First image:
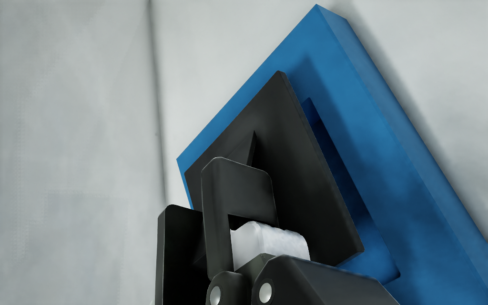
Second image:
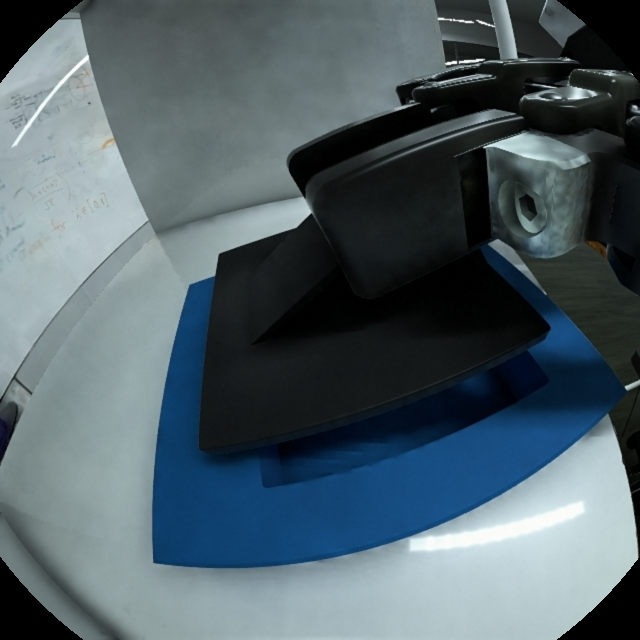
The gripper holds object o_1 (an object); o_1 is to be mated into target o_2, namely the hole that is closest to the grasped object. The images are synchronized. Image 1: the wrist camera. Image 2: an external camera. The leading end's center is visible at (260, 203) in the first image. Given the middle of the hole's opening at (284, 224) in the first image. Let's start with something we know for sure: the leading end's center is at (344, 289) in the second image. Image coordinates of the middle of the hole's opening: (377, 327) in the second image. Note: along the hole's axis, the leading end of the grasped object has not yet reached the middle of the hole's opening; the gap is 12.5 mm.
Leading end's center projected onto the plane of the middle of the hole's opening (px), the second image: (350, 325)
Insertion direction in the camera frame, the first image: [0.74, 0.10, 0.66]
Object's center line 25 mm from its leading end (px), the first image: (201, 198)
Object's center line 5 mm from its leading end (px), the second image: (340, 273)
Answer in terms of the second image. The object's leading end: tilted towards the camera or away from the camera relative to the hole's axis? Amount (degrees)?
Away, 2 degrees
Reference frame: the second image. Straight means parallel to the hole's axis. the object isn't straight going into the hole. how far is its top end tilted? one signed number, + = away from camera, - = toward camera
-2°
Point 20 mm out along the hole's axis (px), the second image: (373, 264)
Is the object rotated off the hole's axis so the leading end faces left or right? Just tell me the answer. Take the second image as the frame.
Right
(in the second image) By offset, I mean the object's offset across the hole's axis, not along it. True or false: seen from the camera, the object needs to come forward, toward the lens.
True
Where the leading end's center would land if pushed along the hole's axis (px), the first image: (284, 204)
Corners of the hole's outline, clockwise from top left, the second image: (250, 290), (428, 243), (550, 381), (262, 488)
